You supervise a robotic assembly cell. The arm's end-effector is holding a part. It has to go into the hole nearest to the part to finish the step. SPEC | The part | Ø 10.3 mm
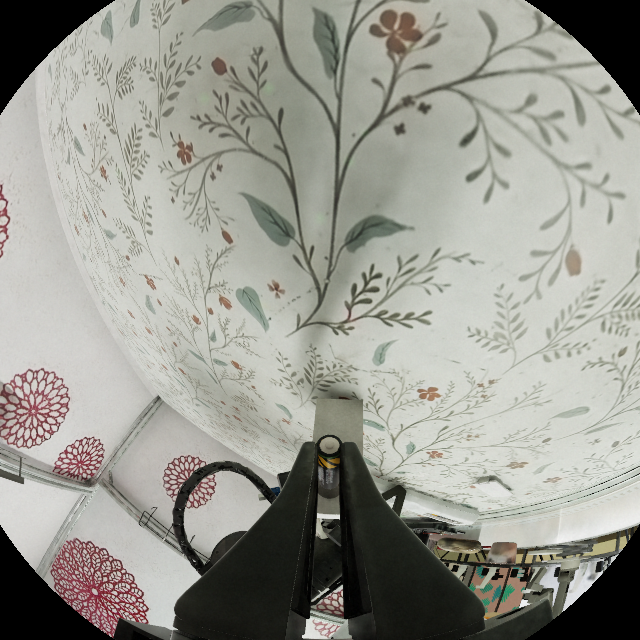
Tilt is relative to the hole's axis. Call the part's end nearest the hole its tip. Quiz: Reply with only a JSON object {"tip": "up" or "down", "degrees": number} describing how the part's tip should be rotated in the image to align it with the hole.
{"tip": "up", "degrees": 7}
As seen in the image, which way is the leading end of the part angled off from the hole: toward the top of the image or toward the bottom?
bottom
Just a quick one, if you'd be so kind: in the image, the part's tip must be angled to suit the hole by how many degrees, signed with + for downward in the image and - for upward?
-7°
